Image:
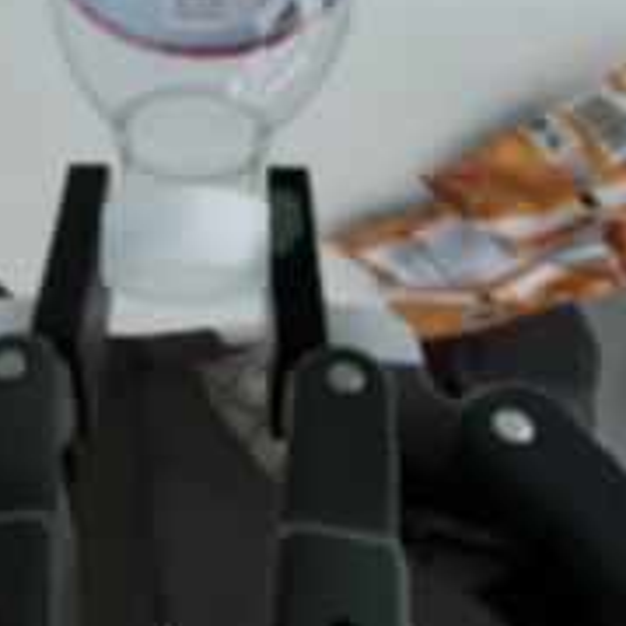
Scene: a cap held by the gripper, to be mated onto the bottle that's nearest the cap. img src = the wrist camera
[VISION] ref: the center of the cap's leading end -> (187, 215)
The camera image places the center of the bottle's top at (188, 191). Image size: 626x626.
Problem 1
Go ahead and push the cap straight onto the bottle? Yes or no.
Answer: No. Swing the cap's rear end 11° toward the camera, pivoting on its leading end. Shift the cap 2.3 mm toward the camera. Then push it straight on.
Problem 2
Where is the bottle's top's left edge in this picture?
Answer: (119, 187)
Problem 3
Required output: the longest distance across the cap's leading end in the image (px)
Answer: 175 px
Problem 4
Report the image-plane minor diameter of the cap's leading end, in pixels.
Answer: 58 px
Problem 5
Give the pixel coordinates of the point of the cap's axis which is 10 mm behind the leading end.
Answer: (185, 276)
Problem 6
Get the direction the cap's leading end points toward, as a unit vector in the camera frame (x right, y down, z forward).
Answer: [0.04, -0.91, 0.41]
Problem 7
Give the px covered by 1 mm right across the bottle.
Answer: 6.2
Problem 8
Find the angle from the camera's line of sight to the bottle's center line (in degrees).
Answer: 58°
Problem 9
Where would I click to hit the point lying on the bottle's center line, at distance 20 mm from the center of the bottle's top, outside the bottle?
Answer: (182, 305)
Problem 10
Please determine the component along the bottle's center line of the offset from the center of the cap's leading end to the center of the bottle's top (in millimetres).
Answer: 3.3 mm
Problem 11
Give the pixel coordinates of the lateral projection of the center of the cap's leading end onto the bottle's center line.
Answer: (187, 208)
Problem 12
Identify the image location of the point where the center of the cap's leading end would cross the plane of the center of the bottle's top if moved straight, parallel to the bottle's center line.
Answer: (188, 198)
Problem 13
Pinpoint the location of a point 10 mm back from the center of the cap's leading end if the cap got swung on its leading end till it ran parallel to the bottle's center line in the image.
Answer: (184, 271)
